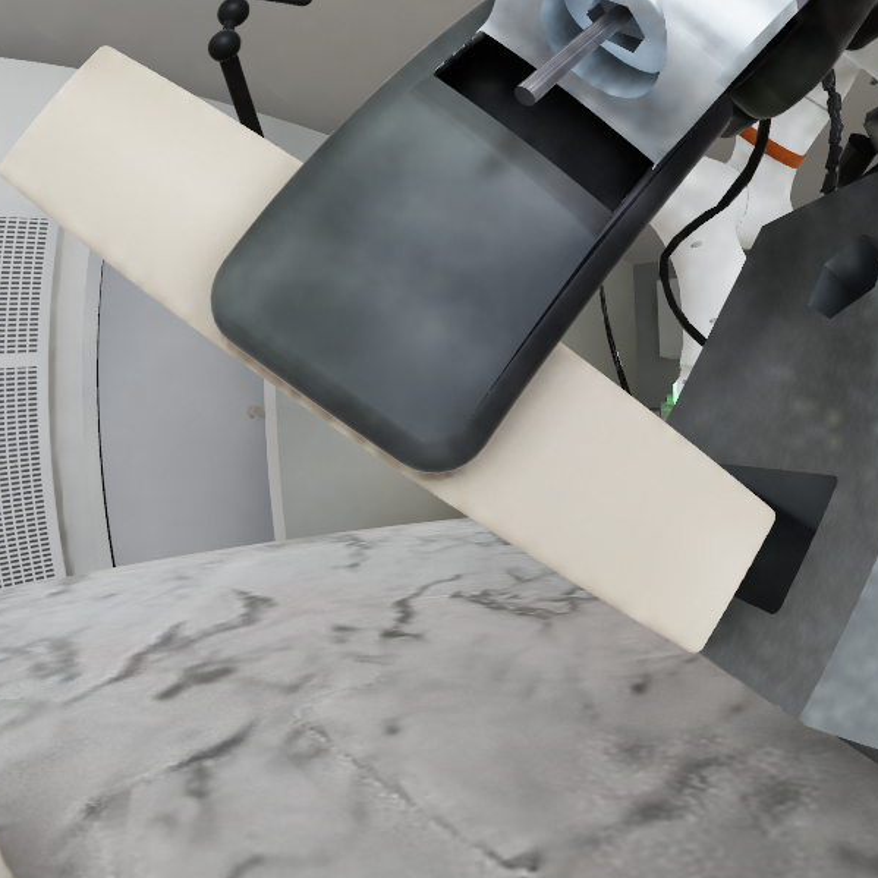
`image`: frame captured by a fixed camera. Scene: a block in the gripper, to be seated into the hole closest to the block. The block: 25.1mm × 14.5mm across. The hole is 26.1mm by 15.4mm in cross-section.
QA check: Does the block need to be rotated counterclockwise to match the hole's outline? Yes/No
No
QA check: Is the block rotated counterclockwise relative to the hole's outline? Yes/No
Yes
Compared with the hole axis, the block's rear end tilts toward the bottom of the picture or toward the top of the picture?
up
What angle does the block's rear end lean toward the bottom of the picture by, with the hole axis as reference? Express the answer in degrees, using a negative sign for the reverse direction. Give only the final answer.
-6
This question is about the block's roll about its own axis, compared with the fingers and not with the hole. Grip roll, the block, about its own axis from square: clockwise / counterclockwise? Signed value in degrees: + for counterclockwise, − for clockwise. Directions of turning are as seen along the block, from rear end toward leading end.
4
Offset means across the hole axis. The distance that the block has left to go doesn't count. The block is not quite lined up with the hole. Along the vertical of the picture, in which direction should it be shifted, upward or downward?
Upward
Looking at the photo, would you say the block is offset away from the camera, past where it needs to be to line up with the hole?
No
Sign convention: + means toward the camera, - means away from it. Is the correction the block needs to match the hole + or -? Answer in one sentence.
The correction is -.
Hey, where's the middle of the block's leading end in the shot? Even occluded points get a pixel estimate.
(675, 562)
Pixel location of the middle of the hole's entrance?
(739, 526)
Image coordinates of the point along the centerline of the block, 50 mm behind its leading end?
(259, 276)
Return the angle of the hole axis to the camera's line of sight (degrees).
56 degrees
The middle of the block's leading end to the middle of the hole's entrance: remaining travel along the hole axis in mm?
7.6 mm
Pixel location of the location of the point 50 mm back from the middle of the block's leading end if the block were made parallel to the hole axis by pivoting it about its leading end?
(228, 323)
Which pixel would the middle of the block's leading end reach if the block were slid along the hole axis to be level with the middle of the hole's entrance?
(727, 589)
